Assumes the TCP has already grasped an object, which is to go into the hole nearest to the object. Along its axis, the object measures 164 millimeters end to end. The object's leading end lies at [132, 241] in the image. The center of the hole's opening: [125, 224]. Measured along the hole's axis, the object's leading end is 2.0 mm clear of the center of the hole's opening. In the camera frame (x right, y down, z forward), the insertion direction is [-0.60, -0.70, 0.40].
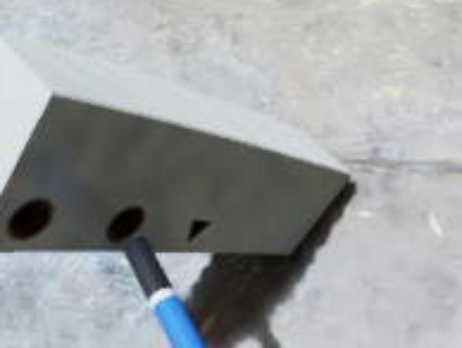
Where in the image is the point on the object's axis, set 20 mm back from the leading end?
[162, 297]
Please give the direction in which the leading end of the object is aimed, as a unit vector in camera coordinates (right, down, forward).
[-0.42, -0.78, 0.47]
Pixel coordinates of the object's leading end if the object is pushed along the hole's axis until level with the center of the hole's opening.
[128, 237]
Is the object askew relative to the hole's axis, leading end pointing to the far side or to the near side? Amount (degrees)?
5° to the far side
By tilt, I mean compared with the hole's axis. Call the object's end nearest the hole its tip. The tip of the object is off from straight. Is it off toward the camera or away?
away
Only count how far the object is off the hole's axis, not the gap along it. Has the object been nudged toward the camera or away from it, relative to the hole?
Away from it
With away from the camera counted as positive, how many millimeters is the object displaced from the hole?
6.0 mm
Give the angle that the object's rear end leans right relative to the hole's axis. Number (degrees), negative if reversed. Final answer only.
-11
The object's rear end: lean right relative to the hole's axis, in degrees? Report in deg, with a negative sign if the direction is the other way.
-11
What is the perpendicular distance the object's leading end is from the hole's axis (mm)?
6.2
